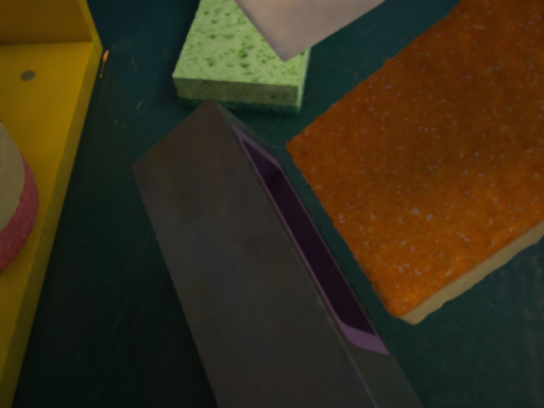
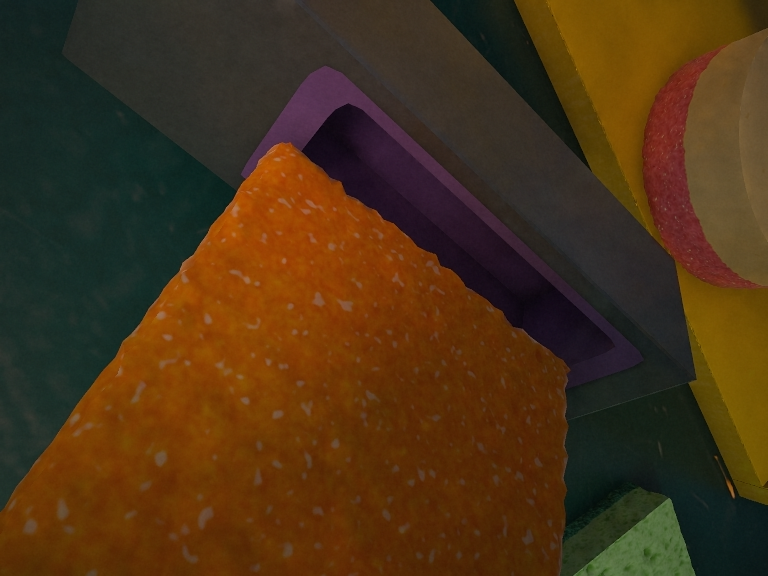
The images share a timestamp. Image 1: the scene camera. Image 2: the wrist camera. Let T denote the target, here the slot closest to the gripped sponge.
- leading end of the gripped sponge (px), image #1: (342, 232)
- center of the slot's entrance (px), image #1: (305, 232)
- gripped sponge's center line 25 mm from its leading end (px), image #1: (408, 183)
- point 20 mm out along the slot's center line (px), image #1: (354, 194)
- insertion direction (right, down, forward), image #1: [-0.76, 0.60, 0.24]
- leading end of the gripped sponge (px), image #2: (407, 284)
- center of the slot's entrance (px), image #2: (449, 268)
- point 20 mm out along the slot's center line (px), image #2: (430, 342)
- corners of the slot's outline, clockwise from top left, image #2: (347, 96), (620, 346), (518, 386), (268, 186)
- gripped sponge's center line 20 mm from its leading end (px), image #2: (380, 369)
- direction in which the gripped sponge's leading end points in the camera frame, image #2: [0.25, -0.69, 0.67]
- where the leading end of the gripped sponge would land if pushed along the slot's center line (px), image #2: (418, 249)
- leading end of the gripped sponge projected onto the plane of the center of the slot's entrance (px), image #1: (317, 251)
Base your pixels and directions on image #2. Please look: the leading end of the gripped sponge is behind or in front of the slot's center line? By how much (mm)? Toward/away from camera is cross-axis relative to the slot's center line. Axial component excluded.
3 mm in front
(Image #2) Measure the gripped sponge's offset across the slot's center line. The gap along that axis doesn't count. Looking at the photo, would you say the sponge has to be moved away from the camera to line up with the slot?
Yes
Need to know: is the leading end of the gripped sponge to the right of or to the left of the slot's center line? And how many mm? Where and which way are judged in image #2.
7 mm left
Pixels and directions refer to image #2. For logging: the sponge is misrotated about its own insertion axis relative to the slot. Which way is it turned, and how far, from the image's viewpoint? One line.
counterclockwise 1.6 degrees
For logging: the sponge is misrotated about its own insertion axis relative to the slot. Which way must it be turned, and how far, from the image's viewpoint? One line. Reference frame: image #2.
clockwise 1.6 degrees
